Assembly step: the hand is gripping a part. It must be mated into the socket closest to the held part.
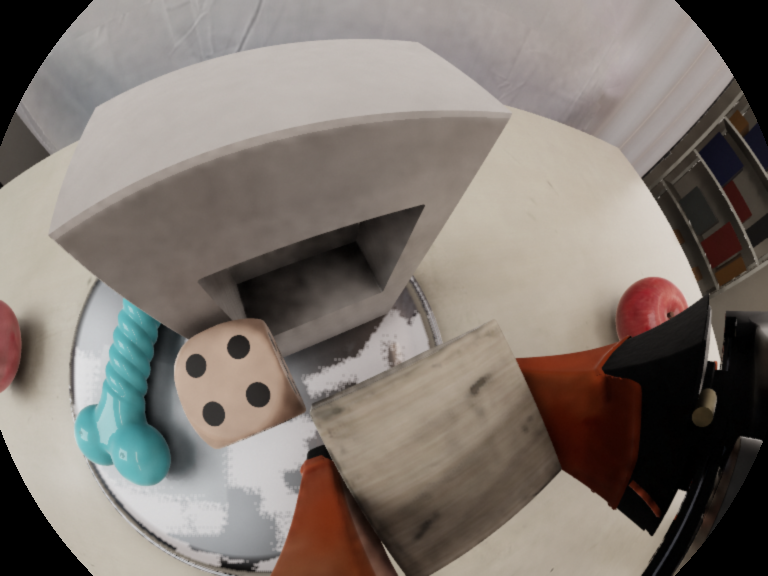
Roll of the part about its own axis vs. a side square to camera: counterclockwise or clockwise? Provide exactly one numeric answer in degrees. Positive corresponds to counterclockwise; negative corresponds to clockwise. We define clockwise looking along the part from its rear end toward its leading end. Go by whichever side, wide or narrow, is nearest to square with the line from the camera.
-15.3

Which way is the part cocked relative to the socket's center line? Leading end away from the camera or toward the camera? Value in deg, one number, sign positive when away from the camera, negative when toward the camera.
-2.6

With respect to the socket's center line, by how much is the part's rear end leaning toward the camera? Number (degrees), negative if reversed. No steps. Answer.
-2.6

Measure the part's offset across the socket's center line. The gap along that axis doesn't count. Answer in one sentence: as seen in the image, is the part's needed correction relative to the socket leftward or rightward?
Its needed correction is leftward.

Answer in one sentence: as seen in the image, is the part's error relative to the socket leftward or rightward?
Its error is rightward.

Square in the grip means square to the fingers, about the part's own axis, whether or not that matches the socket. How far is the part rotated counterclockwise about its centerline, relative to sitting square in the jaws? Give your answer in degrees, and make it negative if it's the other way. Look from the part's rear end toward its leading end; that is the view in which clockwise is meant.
-0.9

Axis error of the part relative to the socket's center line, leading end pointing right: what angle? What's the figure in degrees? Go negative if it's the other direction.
1.4

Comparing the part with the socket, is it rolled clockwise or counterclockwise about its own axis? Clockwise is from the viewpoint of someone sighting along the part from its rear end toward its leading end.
clockwise

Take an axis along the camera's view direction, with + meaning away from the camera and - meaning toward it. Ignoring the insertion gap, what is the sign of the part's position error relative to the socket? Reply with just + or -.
+

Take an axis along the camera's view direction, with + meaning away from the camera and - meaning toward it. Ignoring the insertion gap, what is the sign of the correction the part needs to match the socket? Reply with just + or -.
-

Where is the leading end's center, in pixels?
(387, 371)

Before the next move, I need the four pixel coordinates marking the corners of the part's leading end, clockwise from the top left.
(310, 403), (424, 351), (496, 317), (308, 411)

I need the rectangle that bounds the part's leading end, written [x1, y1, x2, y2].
[308, 317, 496, 411]

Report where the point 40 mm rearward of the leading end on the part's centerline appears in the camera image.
(444, 484)

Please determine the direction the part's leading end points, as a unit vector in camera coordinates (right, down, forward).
[-0.43, -0.87, 0.24]

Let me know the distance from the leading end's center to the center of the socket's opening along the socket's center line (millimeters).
28 mm

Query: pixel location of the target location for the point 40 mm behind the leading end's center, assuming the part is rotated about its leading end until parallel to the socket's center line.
(448, 485)

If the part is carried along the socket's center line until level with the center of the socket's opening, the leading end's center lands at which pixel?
(345, 288)
